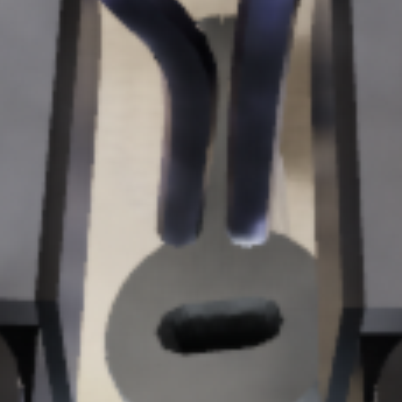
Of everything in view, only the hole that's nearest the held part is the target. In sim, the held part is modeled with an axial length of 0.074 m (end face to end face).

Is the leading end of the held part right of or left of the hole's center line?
right

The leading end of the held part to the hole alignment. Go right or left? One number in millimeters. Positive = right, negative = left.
-2.9

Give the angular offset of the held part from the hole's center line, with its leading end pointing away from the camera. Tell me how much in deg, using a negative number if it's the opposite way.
8

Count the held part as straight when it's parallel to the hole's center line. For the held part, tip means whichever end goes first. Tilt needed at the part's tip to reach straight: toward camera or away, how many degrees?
Toward, 8°

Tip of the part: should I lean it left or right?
Right.

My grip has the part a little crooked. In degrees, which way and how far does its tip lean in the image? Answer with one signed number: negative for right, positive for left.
13°

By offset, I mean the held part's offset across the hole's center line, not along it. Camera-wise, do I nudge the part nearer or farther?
nearer

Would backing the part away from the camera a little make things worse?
Yes
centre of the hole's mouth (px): [219, 325]
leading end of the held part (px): [212, 236]
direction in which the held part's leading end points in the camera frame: [-0.04, 0.48, 0.88]
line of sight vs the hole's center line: 31 deg
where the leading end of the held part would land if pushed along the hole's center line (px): [236, 298]
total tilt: 15 deg
